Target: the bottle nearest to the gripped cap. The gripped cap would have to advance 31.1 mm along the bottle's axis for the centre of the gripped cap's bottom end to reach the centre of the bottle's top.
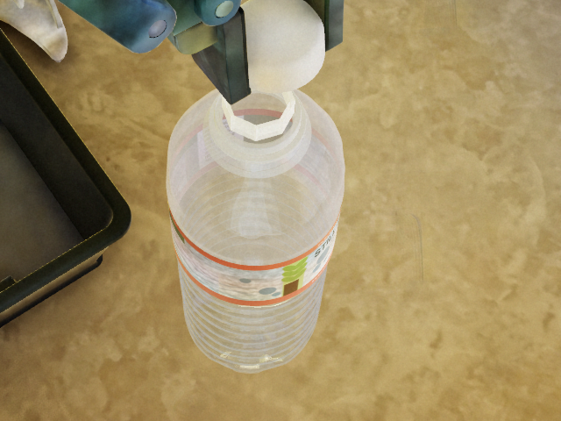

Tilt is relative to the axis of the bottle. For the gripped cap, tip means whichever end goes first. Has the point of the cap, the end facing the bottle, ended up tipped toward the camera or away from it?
Toward the camera
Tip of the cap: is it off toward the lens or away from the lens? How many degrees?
Toward the lens, 2°
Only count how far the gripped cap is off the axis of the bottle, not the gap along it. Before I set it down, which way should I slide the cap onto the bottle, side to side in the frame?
Left
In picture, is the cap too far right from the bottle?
Yes
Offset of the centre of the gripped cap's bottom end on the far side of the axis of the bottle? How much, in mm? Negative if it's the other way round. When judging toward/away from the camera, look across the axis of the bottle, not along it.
-4.4
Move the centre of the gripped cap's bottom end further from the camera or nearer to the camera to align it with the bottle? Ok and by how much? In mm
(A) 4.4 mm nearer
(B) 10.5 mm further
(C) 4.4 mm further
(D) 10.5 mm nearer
C
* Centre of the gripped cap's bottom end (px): (275, 53)
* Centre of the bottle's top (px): (258, 97)
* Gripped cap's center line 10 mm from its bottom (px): (274, 31)
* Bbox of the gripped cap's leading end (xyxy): [226, 14, 324, 93]
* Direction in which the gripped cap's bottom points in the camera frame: [0.03, 0.48, 0.88]
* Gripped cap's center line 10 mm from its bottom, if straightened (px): (276, 32)
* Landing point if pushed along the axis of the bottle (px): (272, 110)
